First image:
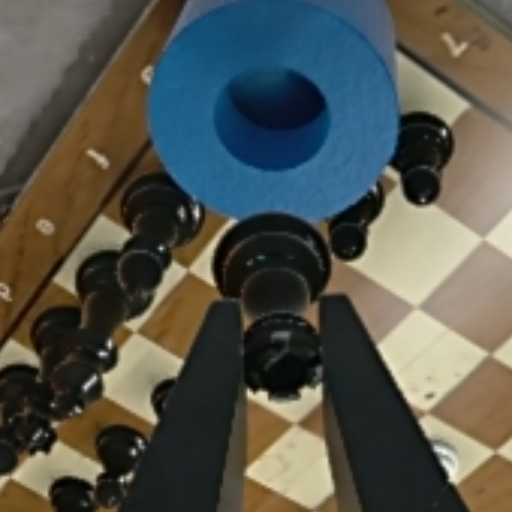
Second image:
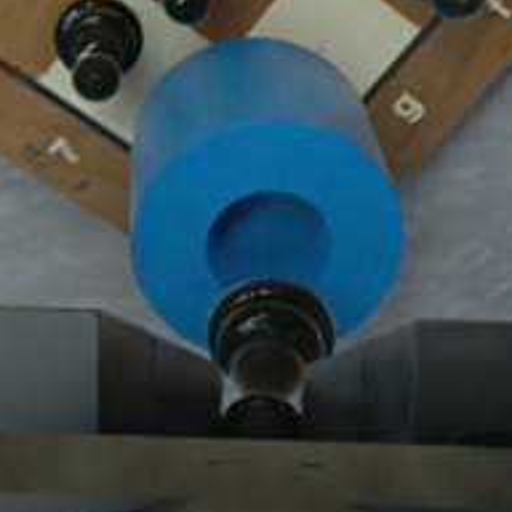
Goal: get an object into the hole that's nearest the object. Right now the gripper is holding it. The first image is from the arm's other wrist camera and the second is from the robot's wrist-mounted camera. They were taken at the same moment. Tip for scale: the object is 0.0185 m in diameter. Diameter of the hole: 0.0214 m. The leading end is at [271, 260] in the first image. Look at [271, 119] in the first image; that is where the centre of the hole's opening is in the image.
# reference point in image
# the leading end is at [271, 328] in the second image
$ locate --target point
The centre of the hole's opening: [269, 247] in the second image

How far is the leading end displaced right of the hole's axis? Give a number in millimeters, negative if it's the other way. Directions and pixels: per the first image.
+4.1

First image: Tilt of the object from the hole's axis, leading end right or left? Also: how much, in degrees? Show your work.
Leading end at [271, 260]
20 mm back along its center line: [279, 335]
If it were straight, that would be at [258, 340]
The difference has a component of 19.5 px right
At about 7.3 px/mm, that's 19.5 / 7.3 = 2.7 mm
Its rear end leans asin(2.7 / 20) = 8° that way, so its leading end points left
Answer: 8° left

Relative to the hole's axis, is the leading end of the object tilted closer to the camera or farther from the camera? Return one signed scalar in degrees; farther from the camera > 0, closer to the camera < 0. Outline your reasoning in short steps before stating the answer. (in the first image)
Leading end at [271, 260]
20 mm back along its center line: [279, 335]
If it were straight, that would be at [258, 340]
The difference has a component of 7.6 px closer to the camera
At about 5.62 px/mm, that's 7.6 / 5.62 = 1.4 mm
Its rear end leans asin(1.4 / 20) = 4° that way, so its leading end points farther from the camera
Answer: +4

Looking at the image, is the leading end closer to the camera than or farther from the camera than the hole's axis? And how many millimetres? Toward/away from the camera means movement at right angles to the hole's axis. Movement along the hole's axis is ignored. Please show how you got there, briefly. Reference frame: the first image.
The first image: leading end at [271, 260], hole at [271, 119]
The second image: leading end at [271, 328], hole at [269, 247]
Let g be the gap along the axis, d the offset away from the first image's camera, and s the offset to the right in the first image
s ≈ 4.1 mm
In the first image it looks 21.3 mm out along the axis: 0.45 g + 0.89 d - 0.02 s = 21.3
In the second image it looks 11.5 mm out along the axis: 0.5 g - 0.81 d - 0.32 s = 11.5
Solving: g = 35.5 mm, d = 6.1 mm
Answer: 6.1 mm farther

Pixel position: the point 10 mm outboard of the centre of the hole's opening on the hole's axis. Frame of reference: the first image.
[266, 145]

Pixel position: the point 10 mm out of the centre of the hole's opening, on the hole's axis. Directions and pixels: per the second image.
[274, 277]

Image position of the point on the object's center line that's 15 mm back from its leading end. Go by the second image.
[265, 393]

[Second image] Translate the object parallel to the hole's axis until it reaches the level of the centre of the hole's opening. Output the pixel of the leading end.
[252, 212]

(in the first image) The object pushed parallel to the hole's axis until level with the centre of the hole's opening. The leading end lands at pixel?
[288, 152]
